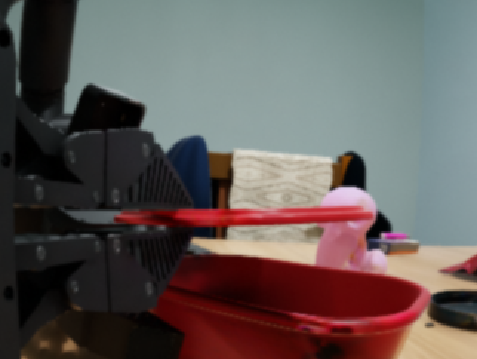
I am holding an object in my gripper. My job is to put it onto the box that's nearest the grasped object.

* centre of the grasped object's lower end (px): (232, 221)
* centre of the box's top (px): (280, 279)
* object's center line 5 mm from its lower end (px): (232, 212)
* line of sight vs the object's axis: 89 degrees
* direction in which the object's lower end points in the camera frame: [0.03, 0.99, -0.11]
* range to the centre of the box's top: 25.7 cm
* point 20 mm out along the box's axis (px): (282, 243)
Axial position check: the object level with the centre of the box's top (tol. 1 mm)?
no
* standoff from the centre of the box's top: 29.9 mm
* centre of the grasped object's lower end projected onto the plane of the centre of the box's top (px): (229, 273)
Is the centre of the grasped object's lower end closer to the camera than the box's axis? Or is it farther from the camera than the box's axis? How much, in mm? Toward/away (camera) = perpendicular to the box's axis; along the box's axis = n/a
Can't tell exactly from this view: probably between 2.0 mm closer and 15.0 mm farther. A closer look or another angle would help.
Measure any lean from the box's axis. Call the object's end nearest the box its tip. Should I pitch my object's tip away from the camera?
Yes.
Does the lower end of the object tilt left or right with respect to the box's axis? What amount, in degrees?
right, 6 degrees
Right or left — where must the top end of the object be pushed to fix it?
It must be pushed to the right.
